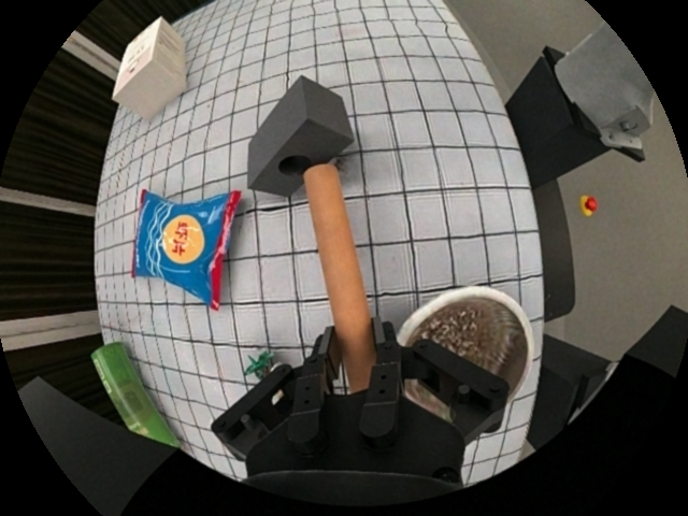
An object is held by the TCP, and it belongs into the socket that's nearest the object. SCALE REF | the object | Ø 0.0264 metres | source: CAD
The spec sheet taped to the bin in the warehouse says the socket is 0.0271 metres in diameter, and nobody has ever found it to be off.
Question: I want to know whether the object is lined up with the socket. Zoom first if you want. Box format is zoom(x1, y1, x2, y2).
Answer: zoom(220, 80, 420, 280)
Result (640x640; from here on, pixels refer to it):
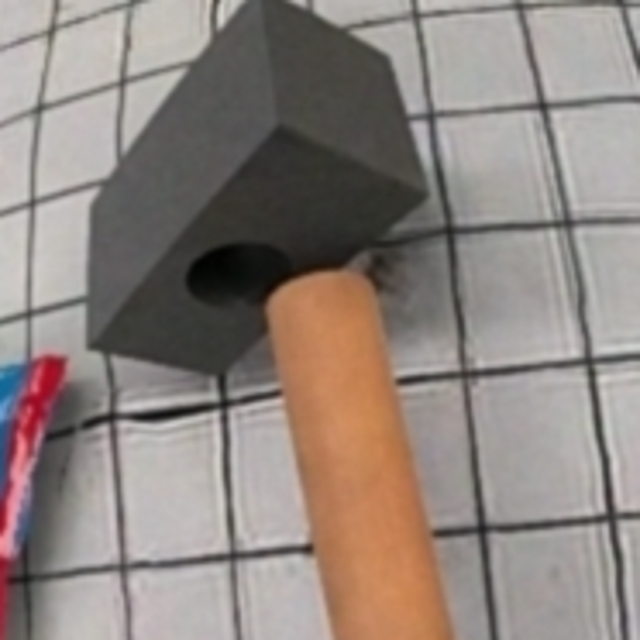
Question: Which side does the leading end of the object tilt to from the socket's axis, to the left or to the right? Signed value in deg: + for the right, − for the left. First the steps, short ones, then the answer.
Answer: Leading end at [319, 296]
50 mm back along its center line: [361, 493]
If it were straight, that would be at [351, 485]
The difference has a component of 11.3 px to the right
At about 4.54 px/mm, that's 11.3 / 4.54 = 2.5 mm
Its rear end leans asin(2.5 / 50) = 3° that way, so its leading end points to the left
Answer: -3
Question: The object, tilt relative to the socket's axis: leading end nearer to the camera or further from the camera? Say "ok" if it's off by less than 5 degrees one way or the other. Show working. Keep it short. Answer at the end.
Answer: If it were straight, the object would be seen about 55° from end-on
It's seen about 63° from end-on
Its rear end leans 63 - 55 = 8° further from the camera, so its leading end points nearer to the camera
Answer: nearer
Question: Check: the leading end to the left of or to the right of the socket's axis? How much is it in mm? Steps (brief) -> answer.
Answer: Leading end at [319, 296], socket at [239, 277]
Gap along the axis ≈ 9.9 mm
Pushed straight in, it lands at [314, 265]
Its miss has a component of 75.2 px to the right
Scale that way ≈ 4.05 px/mm
Offset = 75.2 / 4.05 = 18.6 mm
Answer: right, 18.6 mm
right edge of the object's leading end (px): [372, 287]
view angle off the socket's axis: 52 degrees
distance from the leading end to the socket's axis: 18.6 mm
